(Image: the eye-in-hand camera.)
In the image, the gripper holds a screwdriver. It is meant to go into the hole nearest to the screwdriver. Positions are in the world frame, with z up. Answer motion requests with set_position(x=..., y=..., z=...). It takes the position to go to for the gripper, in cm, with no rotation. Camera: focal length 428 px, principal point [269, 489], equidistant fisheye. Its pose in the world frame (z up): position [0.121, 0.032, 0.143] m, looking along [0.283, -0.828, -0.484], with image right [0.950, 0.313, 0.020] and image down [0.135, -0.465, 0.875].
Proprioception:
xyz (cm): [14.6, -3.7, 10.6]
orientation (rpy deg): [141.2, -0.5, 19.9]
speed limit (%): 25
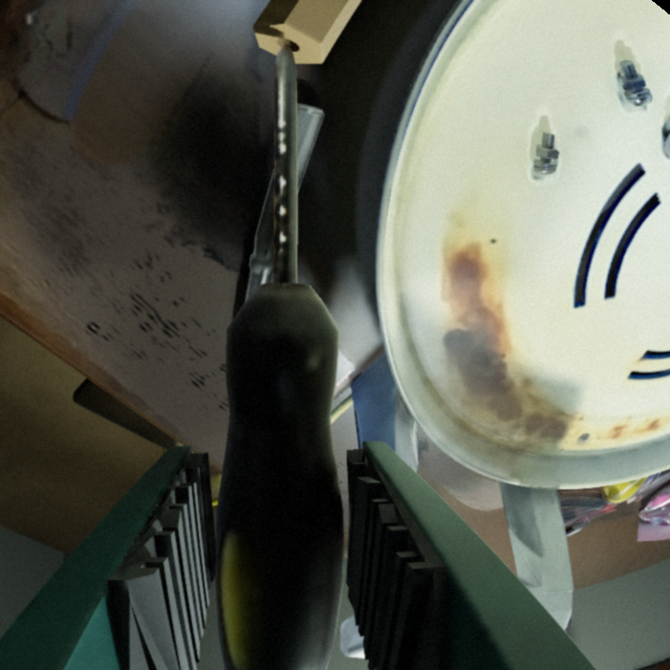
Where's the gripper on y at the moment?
-3.7
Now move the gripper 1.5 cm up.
set_position(x=14.6, y=-3.7, z=12.1)
